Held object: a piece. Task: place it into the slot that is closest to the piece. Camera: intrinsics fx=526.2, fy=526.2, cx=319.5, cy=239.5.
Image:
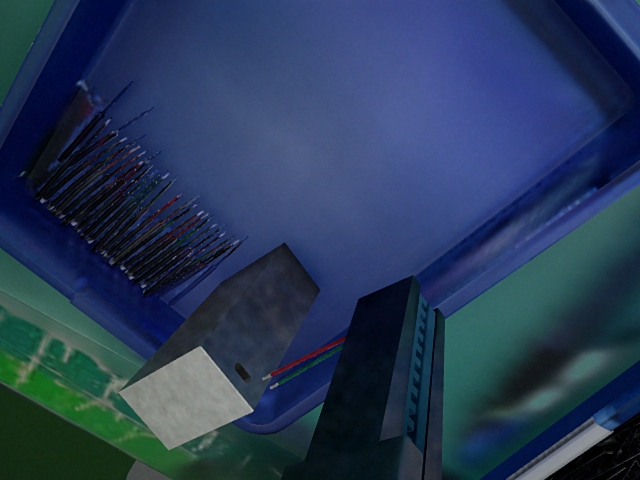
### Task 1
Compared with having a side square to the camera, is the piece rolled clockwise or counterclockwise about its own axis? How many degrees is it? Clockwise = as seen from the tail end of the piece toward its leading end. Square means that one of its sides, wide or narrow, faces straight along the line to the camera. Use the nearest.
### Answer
26° counterclockwise

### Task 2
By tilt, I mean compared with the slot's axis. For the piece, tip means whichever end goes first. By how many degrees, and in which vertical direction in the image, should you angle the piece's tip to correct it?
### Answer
2° up

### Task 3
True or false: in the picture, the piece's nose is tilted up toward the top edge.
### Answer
False

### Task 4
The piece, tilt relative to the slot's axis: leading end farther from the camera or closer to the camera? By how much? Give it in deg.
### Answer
3° closer

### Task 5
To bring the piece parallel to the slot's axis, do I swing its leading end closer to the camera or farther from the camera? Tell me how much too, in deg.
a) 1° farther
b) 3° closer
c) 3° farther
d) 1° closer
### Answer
c

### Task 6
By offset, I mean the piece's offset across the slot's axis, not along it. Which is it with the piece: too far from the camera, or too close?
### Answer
Too close to the camera, 2 mm.

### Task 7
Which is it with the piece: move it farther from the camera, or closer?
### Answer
Move it farther from the camera, 2 mm.

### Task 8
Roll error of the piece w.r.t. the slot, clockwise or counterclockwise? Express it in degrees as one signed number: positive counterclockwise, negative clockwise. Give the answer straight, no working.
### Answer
+4
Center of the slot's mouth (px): [242, 373]
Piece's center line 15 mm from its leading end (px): [306, 362]
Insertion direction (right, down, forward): [-0.77, 0.47, 0.43]
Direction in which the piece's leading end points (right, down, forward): [-0.78, 0.50, 0.37]
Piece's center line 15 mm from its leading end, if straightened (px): [305, 364]
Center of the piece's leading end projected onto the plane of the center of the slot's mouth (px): [247, 393]
